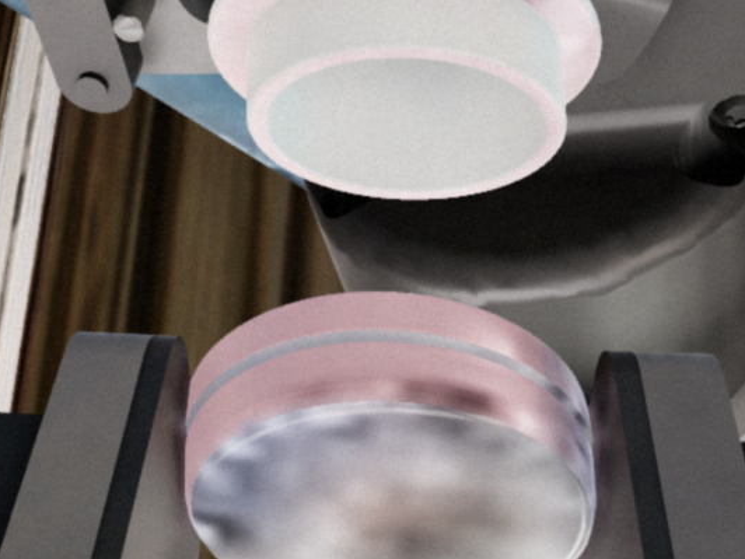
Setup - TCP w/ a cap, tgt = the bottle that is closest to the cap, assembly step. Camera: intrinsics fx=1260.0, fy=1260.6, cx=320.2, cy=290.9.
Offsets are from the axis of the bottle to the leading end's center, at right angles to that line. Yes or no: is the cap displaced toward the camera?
Yes
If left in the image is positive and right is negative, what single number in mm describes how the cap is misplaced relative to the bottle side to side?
+0.6 mm
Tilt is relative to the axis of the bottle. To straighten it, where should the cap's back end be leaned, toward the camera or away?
It should be leaned away from the camera.
